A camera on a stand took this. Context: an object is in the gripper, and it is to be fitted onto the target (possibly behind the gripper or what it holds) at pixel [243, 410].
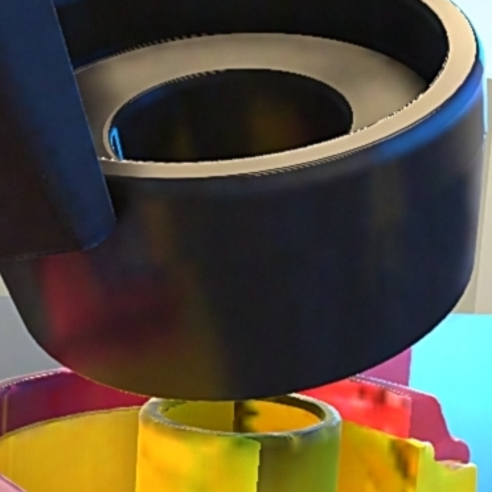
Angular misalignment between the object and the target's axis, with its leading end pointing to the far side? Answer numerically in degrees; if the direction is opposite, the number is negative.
26
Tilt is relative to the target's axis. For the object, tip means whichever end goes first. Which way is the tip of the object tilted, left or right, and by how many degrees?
Right, 11 degrees
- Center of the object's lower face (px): (255, 258)
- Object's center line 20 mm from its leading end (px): (224, 76)
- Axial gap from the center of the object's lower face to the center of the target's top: 16.0 mm
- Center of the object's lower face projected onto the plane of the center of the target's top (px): (244, 412)
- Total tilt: 28°
